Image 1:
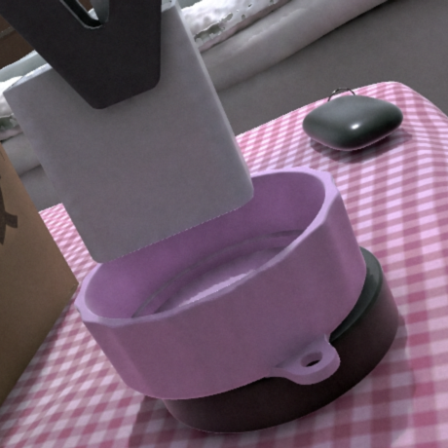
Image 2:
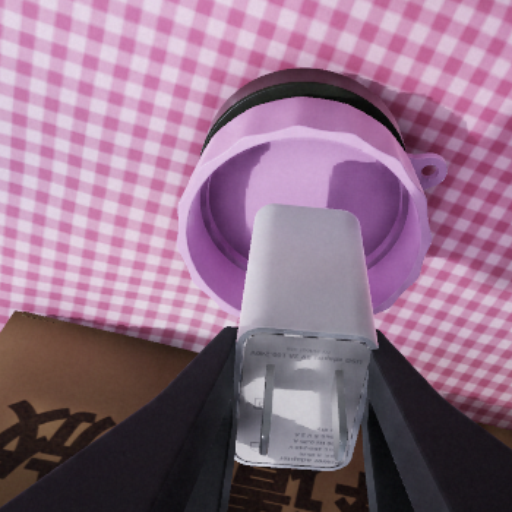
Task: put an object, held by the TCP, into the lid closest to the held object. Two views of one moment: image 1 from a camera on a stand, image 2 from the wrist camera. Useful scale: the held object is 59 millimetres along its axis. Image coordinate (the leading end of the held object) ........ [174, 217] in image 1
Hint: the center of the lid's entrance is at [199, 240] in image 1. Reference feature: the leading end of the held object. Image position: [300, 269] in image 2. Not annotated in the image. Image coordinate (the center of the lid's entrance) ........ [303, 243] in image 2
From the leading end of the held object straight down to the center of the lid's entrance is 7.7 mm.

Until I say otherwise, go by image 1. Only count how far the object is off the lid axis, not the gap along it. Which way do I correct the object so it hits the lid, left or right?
right
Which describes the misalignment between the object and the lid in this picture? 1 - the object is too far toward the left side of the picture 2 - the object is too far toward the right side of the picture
1
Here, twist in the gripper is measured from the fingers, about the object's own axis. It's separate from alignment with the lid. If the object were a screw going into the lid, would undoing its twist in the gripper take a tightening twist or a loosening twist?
It would take a loosening twist of 6 degrees.
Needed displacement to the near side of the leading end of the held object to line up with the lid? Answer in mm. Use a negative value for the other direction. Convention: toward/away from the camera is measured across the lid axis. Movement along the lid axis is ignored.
1
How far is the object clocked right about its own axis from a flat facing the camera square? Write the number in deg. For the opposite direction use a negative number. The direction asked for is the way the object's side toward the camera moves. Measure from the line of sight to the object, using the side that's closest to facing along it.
-10
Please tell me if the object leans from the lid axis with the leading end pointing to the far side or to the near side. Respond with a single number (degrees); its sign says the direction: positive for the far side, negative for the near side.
1
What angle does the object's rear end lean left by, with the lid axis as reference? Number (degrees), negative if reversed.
-1
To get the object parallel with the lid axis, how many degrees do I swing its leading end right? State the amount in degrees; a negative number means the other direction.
1
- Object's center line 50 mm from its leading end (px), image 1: [77, 16]
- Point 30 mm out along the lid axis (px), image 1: [143, 128]
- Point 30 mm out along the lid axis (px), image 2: [301, 321]
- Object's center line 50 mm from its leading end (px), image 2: [298, 434]
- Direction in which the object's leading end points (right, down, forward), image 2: [0.00, -0.54, 0.84]
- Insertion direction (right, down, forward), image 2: [0.01, -0.55, 0.83]
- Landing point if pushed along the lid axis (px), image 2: [301, 251]
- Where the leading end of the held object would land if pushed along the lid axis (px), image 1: [187, 244]
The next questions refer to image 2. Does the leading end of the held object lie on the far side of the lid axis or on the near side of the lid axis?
Far side
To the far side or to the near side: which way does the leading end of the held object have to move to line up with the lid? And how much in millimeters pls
Near side, 3 mm
